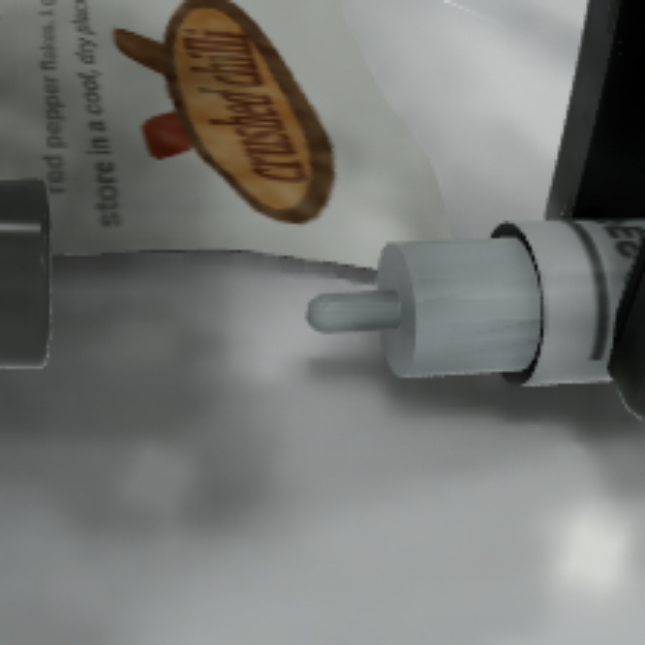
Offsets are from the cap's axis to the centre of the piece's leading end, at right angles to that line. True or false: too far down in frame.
True
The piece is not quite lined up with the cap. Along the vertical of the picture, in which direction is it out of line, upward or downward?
Downward
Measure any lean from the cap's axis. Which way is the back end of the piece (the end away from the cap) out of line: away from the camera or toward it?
Toward it
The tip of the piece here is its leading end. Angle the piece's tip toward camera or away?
toward
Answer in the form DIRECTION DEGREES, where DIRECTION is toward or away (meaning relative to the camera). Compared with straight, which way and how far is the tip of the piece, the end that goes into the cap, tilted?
away 4
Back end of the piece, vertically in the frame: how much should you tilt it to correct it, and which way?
6°, down
